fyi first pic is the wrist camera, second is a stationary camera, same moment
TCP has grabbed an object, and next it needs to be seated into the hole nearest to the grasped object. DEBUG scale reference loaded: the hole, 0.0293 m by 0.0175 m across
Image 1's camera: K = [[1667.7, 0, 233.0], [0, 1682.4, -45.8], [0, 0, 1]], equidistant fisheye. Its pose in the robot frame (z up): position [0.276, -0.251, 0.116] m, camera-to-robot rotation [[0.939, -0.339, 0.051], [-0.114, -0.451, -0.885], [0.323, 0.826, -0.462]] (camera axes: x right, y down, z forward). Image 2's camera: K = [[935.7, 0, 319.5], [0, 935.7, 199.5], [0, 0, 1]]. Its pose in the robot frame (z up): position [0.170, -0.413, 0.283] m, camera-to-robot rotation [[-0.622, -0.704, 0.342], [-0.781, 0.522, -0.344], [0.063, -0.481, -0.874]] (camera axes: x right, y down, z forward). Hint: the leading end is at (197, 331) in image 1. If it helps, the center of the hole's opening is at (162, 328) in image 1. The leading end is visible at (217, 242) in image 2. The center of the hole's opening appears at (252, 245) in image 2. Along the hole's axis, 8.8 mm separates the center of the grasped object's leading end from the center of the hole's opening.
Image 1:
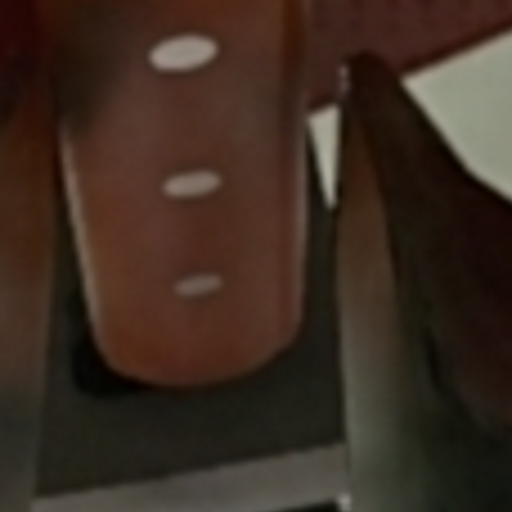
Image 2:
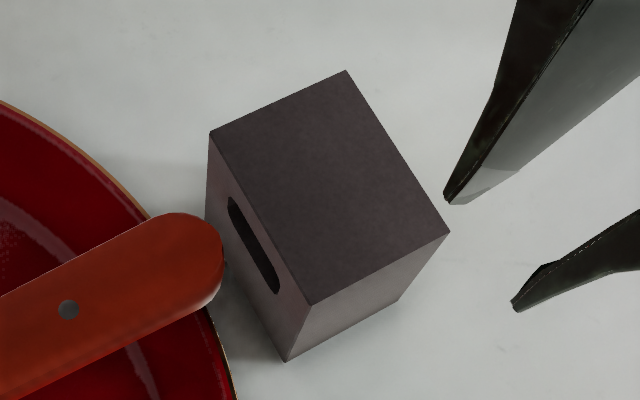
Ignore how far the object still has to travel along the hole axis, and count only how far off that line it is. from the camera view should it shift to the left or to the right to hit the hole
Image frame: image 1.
to the left
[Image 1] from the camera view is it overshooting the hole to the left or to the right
to the right
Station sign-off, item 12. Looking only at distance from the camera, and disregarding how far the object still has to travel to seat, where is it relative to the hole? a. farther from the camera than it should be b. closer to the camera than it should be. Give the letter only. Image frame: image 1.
b
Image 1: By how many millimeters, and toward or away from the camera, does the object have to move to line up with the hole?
3.4 mm away from the camera.
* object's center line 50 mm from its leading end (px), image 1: (187, 199)
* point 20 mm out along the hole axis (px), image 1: (158, 284)
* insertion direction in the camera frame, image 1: [-0.01, 0.49, 0.87]
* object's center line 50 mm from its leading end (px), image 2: (45, 329)
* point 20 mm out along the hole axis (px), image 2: (188, 278)
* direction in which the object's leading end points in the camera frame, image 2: [0.85, -0.44, 0.30]
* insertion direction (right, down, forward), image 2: [0.85, -0.43, 0.30]
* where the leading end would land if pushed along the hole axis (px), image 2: (246, 228)
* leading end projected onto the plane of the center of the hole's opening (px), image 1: (197, 348)
